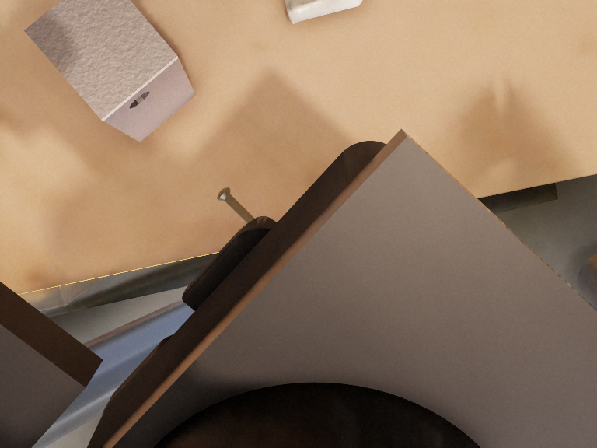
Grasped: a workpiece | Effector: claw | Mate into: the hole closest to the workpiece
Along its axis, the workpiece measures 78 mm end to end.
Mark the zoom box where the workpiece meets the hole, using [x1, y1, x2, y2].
[80, 60, 280, 260]
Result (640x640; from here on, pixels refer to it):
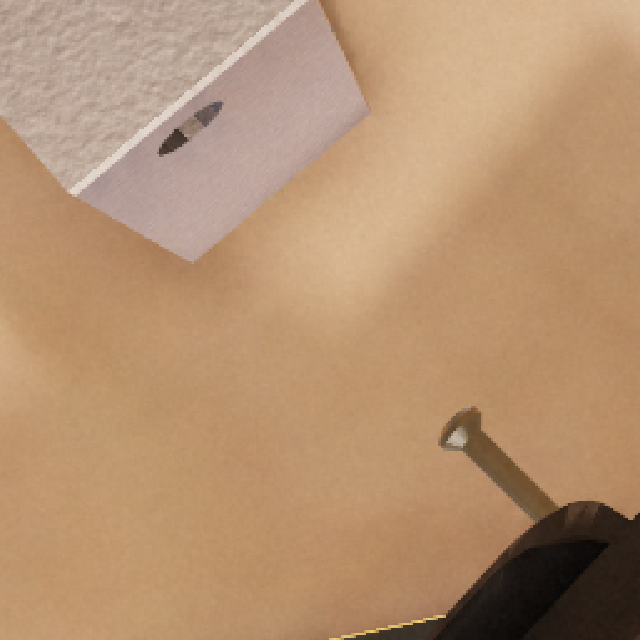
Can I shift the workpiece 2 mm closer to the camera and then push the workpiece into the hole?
No. Swing the workpiece's back end 4.5 degrees left and 10.1 degrees farther from the camera, pivoting on its leading end. Then make that move, and slide it straight in.
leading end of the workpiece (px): (453, 421)
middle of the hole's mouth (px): (190, 128)
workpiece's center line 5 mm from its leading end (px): (493, 461)
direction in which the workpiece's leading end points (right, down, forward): [-0.71, -0.70, 0.10]
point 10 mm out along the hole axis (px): (267, 217)
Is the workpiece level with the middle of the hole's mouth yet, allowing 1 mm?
no
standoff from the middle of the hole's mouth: 34 mm
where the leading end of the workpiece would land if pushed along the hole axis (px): (200, 127)
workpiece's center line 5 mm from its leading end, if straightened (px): (490, 465)
